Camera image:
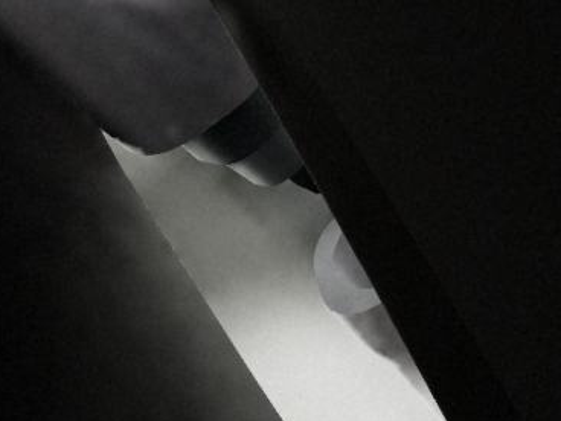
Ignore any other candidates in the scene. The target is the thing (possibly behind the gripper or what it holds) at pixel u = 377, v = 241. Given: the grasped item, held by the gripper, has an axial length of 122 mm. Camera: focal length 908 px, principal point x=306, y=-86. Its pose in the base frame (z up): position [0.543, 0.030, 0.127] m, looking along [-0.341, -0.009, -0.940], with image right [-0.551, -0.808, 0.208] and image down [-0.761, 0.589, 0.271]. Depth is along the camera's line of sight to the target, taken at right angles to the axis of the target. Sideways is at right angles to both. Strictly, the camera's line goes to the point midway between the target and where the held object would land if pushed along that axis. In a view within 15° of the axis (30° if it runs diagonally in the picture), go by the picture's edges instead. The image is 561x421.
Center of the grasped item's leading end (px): x=318, y=191
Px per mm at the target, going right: 9.5
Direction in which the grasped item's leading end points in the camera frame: [0.48, 0.66, 0.57]
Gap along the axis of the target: 0.0140 m
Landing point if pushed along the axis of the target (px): x=394, y=282
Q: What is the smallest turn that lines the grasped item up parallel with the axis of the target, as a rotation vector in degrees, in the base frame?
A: [0, 15, 0]
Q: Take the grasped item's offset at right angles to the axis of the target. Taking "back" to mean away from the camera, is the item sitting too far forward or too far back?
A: too far forward
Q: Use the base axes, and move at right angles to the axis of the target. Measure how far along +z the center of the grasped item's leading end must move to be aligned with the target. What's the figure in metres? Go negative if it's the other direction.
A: -0.0066
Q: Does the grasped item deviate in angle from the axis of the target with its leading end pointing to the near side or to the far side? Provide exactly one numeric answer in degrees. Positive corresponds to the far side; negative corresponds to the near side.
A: 15
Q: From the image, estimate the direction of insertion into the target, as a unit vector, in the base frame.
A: [-1.00, 0.00, -0.01]
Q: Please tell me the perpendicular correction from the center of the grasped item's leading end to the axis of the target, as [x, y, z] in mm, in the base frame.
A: [0.0, -0.2, -6.6]
